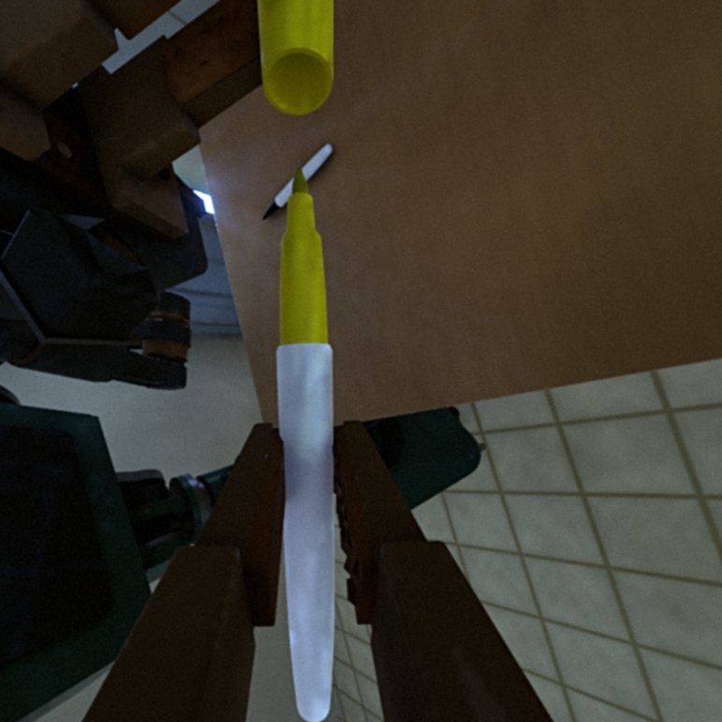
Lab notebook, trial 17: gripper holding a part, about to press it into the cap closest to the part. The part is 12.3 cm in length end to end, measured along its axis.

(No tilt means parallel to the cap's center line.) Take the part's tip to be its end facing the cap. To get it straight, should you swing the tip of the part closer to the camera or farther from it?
closer
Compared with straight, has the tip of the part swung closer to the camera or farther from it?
farther
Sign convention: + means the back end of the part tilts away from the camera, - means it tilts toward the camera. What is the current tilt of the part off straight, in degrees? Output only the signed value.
-3
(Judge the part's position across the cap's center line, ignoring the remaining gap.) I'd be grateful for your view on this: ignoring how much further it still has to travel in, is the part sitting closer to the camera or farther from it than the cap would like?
farther
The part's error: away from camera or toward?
Away from the camera.
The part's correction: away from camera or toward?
Toward the camera.
